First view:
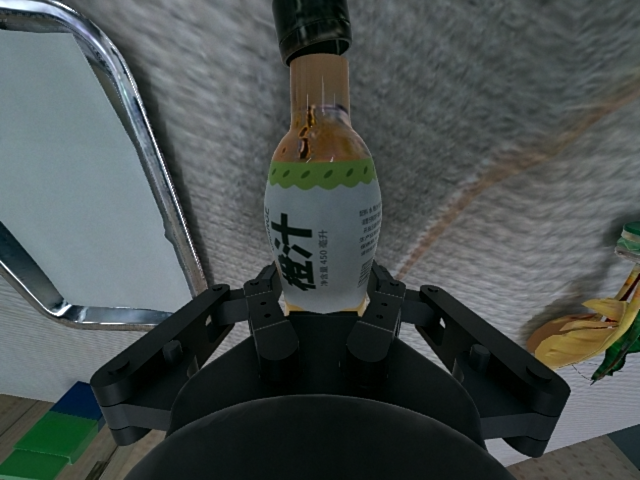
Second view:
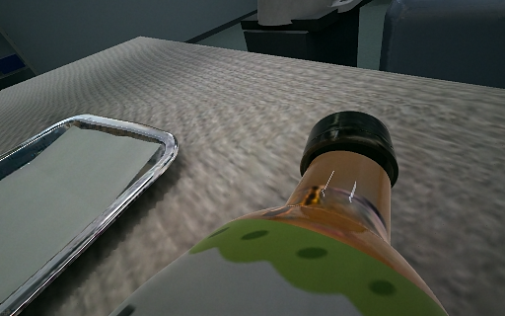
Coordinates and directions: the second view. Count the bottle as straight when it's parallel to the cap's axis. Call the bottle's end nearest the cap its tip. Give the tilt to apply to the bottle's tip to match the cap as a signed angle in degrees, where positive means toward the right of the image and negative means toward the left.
-10°
